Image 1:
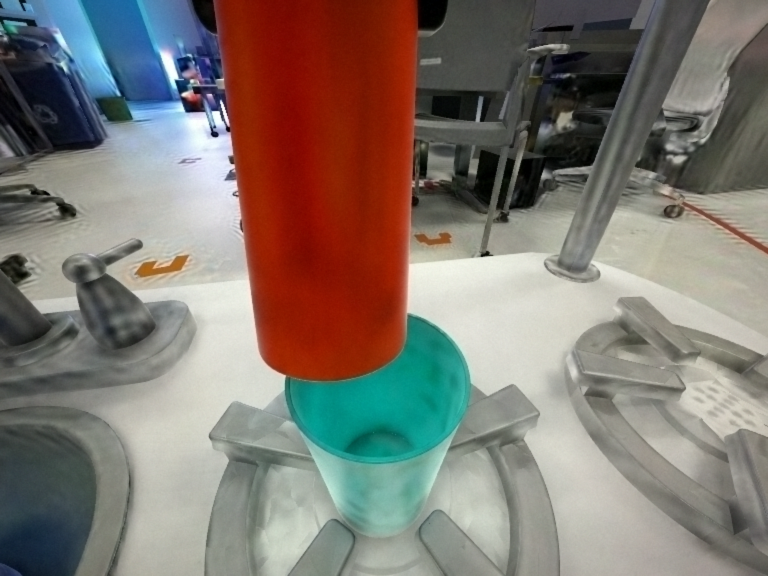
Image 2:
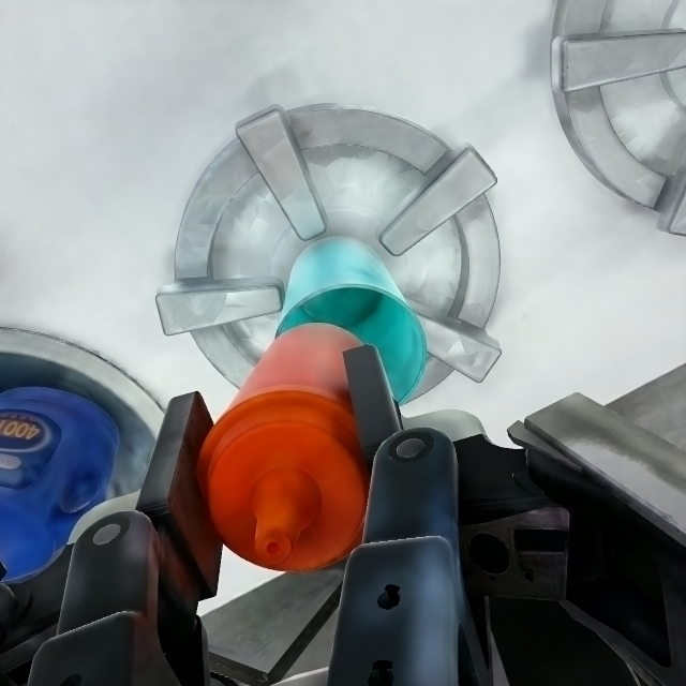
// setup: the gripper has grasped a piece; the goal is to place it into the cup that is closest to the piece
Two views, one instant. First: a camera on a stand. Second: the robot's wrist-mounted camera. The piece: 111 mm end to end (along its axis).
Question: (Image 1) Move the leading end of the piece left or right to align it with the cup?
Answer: Right

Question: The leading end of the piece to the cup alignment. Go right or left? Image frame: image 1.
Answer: Right
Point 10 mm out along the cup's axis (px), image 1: [377, 340]
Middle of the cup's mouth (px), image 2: [350, 356]
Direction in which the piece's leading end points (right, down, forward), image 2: [0.02, -0.18, 0.98]
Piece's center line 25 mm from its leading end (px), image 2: [313, 402]

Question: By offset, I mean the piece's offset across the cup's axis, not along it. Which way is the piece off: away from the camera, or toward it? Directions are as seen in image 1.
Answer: away

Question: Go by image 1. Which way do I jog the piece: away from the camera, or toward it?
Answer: toward
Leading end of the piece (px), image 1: [335, 338]
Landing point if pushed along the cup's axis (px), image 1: [338, 364]

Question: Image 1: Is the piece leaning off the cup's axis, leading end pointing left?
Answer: Yes

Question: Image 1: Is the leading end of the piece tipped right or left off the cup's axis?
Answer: Left
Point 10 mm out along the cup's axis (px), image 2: [352, 371]
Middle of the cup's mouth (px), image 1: [378, 367]
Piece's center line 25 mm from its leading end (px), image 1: [330, 240]
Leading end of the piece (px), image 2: [317, 380]

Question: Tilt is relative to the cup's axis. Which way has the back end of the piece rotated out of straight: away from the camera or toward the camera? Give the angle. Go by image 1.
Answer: Away from the camera, 14.6°

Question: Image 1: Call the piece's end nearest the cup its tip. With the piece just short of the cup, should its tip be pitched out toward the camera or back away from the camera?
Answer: Back away from the camera
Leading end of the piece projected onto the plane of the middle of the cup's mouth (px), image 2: [316, 365]
